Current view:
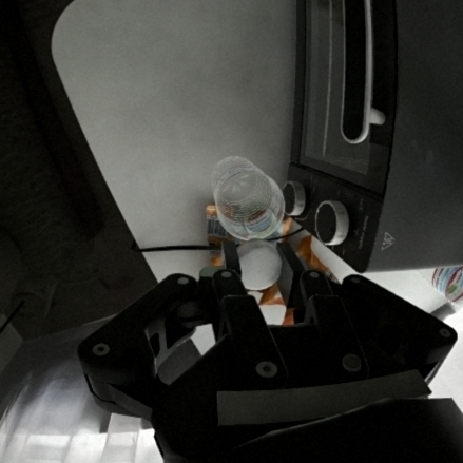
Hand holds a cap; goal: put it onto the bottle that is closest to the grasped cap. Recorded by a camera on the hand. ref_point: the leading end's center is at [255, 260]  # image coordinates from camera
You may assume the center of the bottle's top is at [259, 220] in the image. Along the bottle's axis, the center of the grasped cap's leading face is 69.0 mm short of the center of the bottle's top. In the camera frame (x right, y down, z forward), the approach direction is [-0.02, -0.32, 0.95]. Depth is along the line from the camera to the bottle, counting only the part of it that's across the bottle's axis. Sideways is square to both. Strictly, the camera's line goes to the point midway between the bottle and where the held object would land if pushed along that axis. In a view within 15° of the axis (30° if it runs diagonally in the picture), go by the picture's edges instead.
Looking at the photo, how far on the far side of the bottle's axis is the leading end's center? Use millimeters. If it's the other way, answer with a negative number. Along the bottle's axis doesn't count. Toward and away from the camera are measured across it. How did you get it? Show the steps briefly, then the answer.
Leading end at [255, 260], bottle at [259, 220]
Gap along the axis ≈ 69.0 mm
Pushed straight on, it lands at [239, 219]
Its miss has a component of 8.9 px closer to the camera
Scale that way ≈ 1.18 px/mm
Offset = 8.9 / 1.18 = 7.5 mm
=> -7.5
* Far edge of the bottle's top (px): [265, 234]
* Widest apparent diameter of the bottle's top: 35 px
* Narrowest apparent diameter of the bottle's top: 32 px
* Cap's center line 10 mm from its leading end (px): [258, 269]
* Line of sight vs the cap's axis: 30°
